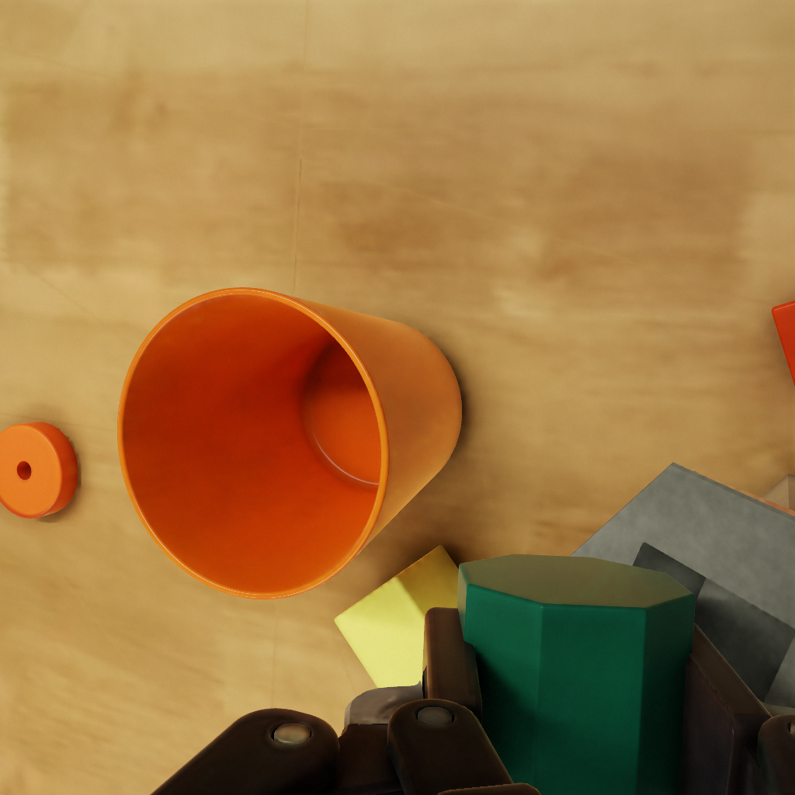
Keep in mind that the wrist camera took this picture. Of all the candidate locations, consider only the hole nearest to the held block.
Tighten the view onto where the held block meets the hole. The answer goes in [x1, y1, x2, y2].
[335, 335, 795, 795]
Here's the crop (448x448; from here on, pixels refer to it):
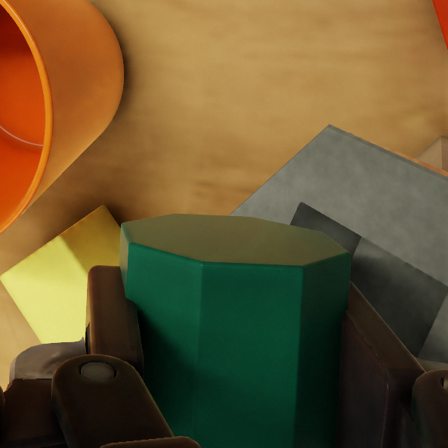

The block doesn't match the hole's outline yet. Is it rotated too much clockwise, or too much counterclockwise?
It's rotated too much counterclockwise.

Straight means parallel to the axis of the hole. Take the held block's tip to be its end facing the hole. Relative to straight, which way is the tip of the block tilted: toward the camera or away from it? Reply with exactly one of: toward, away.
away

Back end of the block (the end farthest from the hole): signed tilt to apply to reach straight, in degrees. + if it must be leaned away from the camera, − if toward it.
12°

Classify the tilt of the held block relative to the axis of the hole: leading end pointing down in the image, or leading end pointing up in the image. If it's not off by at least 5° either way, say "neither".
Up

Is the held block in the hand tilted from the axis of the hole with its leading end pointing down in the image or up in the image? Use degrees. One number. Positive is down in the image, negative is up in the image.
-18

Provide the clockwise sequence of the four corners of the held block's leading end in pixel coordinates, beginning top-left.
[245, 214], [331, 233], [320, 438], [234, 405]

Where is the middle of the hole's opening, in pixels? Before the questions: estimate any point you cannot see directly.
[326, 332]

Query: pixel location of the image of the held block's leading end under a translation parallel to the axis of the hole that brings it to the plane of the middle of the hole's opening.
[325, 332]

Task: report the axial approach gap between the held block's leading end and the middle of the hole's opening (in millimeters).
13 mm

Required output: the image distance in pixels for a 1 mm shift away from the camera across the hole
4.1

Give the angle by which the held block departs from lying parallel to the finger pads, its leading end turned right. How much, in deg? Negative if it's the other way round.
46

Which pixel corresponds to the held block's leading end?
[281, 322]
